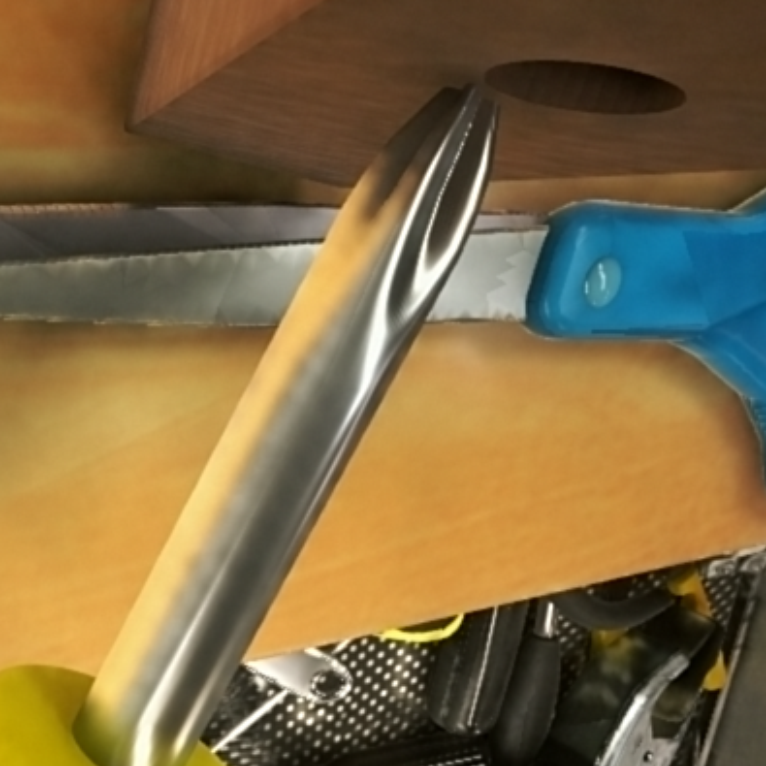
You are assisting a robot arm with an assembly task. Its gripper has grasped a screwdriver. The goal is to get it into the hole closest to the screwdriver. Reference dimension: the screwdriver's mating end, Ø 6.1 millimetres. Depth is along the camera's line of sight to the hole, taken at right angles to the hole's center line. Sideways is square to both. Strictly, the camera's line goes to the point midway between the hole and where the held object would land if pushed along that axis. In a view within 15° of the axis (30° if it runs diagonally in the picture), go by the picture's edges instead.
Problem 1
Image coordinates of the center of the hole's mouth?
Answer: [579, 89]

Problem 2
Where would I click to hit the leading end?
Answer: [471, 97]

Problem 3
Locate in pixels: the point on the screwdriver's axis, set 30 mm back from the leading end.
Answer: [179, 639]

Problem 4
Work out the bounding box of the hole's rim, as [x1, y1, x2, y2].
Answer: [483, 60, 687, 114]

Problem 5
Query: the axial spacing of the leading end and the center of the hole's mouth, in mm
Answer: 1 mm

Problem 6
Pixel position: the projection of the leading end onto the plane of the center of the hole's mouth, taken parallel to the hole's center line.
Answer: [475, 85]

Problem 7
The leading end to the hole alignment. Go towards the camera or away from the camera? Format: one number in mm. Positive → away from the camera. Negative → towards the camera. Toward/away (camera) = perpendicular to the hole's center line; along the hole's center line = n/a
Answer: -2

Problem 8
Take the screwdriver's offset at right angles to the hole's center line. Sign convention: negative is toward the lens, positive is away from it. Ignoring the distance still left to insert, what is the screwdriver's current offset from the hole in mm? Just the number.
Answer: 2

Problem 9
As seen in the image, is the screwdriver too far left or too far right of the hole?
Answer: Too far left

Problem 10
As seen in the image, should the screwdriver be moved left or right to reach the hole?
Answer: Right

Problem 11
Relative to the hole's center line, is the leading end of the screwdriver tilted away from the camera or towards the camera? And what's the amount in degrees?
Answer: away, 13°

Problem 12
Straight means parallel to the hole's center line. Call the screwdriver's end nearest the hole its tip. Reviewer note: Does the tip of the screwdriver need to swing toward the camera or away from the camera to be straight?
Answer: The tip needs to swing 13° toward the camera.
